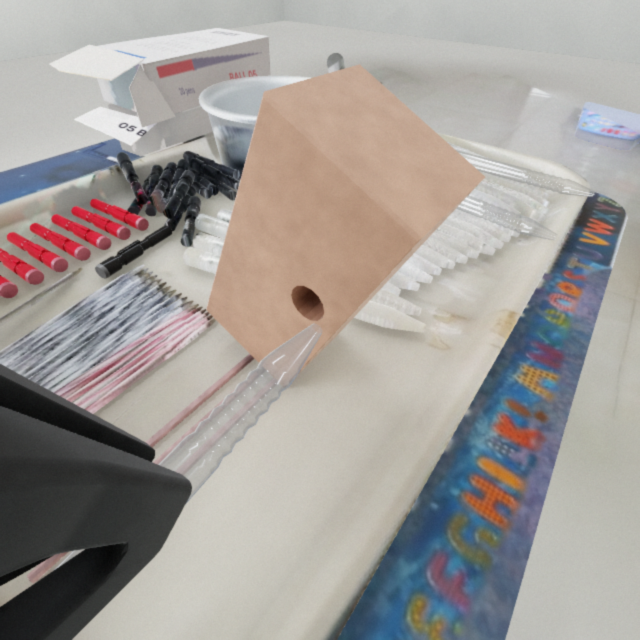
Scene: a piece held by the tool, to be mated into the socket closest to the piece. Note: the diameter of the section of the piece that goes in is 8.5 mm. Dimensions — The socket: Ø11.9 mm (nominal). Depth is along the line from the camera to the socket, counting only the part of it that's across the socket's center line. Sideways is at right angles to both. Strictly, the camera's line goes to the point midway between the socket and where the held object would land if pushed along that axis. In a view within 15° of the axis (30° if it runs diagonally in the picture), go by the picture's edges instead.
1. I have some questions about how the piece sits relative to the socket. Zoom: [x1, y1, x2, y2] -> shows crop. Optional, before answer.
[230, 260, 380, 410]
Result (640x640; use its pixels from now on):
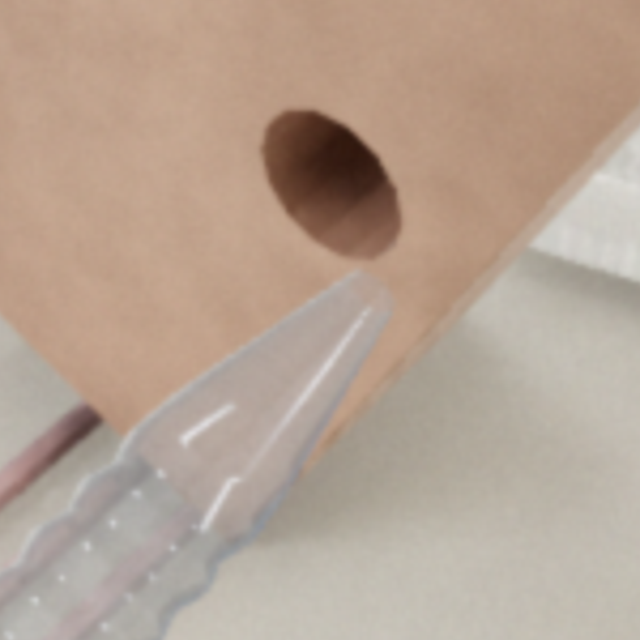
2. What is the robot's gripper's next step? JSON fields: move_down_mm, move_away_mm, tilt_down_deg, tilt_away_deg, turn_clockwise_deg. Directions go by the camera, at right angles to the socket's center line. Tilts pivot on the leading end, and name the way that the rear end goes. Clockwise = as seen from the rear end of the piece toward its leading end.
{"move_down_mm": -7.0, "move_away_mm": 2.3, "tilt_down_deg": -4, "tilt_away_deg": -4, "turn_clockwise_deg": 0}
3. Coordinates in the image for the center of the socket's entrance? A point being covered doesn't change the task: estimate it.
[330, 186]
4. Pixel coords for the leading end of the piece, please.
[372, 292]
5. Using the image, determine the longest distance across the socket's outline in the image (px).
177
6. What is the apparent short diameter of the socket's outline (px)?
104
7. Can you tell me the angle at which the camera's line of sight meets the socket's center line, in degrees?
54
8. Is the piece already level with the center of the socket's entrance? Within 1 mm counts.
No
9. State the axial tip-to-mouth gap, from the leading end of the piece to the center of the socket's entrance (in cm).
0.5
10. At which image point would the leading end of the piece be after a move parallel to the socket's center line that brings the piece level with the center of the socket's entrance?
[416, 251]
